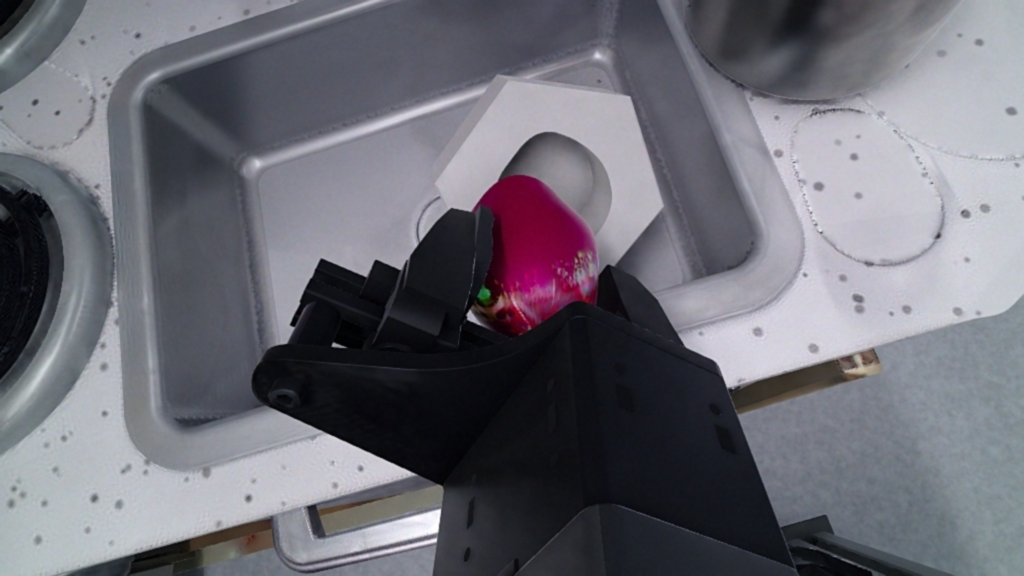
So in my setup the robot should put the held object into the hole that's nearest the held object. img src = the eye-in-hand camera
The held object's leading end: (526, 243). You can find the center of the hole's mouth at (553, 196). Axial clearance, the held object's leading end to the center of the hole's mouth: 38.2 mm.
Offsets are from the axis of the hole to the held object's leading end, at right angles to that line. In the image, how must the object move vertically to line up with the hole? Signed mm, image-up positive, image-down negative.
+4.0 mm
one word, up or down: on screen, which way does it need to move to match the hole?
up
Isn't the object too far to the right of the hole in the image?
No
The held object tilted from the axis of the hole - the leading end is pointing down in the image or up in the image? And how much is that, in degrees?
Up, 10 degrees
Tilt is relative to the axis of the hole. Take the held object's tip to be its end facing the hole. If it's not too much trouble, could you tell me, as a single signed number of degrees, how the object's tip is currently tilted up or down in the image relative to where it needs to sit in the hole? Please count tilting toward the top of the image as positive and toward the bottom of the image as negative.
+10°
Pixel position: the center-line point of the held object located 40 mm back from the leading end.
(529, 324)
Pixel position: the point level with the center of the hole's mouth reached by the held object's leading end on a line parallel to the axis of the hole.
(509, 208)
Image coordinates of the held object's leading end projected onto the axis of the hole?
(579, 228)
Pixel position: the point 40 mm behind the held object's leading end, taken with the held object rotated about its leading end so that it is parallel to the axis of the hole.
(554, 298)
